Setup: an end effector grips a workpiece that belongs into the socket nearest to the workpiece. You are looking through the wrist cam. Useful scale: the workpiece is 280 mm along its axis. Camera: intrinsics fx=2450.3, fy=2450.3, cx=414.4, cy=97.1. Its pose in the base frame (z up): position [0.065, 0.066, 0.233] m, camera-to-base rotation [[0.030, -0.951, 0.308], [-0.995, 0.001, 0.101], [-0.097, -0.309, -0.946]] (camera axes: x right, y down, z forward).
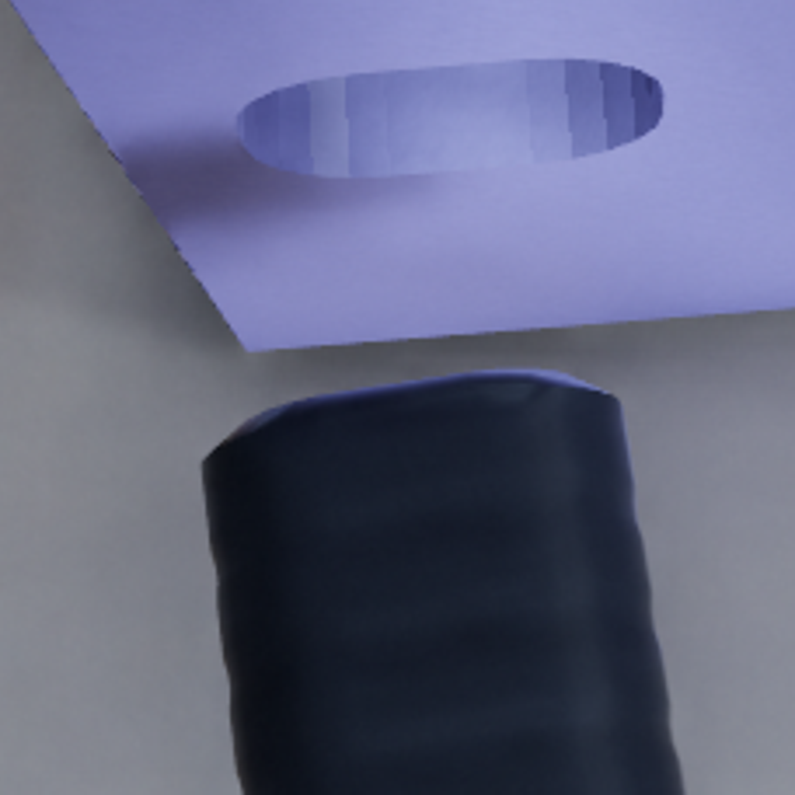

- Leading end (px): (408,419)
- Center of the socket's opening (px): (451,121)
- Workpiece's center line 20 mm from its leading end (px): (451,711)
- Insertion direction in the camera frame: [-0.06, -0.95, 0.32]
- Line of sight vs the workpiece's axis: 75 degrees
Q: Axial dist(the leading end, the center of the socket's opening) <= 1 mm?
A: No
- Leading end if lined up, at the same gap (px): (471,405)
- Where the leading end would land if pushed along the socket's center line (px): (391,140)
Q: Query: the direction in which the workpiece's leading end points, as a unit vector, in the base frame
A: [0.98, 0.18, -0.07]
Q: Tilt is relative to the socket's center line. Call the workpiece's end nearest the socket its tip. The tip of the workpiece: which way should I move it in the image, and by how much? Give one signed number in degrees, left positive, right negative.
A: -5°
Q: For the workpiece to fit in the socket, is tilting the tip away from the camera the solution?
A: No
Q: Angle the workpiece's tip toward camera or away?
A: toward
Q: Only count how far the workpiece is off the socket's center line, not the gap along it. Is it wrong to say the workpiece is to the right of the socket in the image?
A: Yes
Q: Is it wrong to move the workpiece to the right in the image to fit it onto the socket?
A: No
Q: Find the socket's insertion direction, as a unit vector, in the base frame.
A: [1.00, 0.09, 0.00]
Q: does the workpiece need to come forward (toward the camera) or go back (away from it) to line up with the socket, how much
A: forward, 3.3 mm
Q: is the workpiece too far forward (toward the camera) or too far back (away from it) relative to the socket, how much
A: too far back, 3.3 mm
